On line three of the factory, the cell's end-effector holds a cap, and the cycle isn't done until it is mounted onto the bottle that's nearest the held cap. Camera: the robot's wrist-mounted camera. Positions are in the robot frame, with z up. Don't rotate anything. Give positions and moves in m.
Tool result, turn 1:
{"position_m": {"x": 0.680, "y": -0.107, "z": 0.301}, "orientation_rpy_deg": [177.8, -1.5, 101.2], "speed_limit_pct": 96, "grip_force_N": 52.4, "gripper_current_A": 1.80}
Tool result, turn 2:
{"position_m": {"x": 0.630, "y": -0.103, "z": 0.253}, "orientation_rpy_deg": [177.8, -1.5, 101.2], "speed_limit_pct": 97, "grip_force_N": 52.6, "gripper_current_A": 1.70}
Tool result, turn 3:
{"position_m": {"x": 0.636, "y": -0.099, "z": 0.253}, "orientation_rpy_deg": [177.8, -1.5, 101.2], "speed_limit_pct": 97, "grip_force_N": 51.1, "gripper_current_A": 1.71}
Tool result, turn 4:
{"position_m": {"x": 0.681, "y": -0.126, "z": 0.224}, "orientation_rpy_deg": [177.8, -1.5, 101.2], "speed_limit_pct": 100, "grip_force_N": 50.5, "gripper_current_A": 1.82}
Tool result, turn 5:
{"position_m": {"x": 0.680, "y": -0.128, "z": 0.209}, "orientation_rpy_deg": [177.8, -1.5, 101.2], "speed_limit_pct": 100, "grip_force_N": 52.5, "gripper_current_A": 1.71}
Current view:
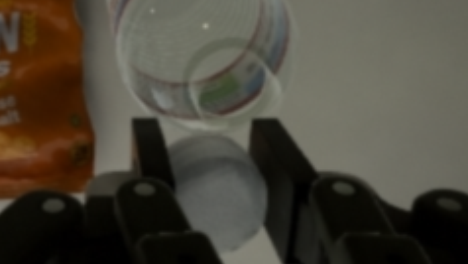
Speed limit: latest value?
100%

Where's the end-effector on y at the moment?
-0.128
